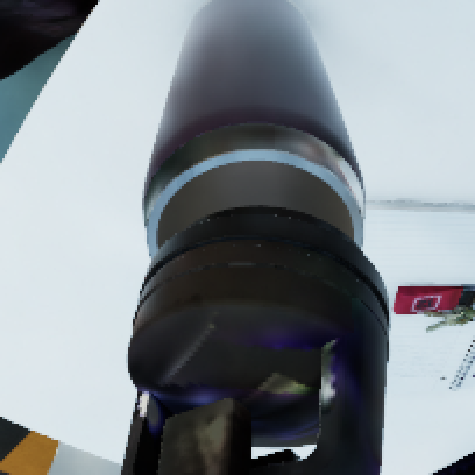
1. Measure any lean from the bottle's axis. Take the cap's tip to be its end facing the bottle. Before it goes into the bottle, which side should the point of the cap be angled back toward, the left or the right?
It should be angled back toward the left.

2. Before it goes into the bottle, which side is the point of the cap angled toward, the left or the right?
It's angled toward the right.

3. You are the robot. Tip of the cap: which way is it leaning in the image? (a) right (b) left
a

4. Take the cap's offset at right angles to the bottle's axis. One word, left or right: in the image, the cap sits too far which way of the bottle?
right

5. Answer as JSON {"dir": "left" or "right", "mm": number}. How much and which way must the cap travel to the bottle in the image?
{"dir": "left", "mm": 3.4}

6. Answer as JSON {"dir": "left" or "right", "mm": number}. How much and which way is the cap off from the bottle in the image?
{"dir": "right", "mm": 3.4}
